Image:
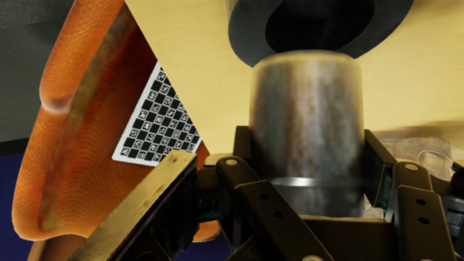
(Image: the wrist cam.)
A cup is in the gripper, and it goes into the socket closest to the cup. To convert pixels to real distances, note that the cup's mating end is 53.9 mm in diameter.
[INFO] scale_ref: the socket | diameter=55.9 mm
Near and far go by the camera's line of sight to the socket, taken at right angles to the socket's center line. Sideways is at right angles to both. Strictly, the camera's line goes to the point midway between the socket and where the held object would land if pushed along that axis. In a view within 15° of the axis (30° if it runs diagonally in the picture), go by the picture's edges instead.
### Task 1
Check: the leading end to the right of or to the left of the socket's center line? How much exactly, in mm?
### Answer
left, 11.5 mm
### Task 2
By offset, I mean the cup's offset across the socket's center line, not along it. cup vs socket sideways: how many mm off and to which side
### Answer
11.5 mm, left
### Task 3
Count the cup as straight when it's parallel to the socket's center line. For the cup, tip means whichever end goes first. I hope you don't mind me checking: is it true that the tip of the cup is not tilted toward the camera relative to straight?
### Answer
No
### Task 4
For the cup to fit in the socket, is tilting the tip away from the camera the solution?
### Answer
Yes
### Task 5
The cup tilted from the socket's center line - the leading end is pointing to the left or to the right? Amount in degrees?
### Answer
right, 12.9 deg
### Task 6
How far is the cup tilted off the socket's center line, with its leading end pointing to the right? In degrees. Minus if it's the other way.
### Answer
+12.9
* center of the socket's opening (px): (318, 25)
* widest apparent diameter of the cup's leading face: 101 px
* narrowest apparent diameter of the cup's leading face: 32 px
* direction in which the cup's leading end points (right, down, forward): [0.03, -0.99, 0.12]
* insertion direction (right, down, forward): [-0.11, -0.91, 0.40]
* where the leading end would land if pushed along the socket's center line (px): (295, 30)
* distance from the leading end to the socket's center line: 11.6 mm
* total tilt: 18.4 deg
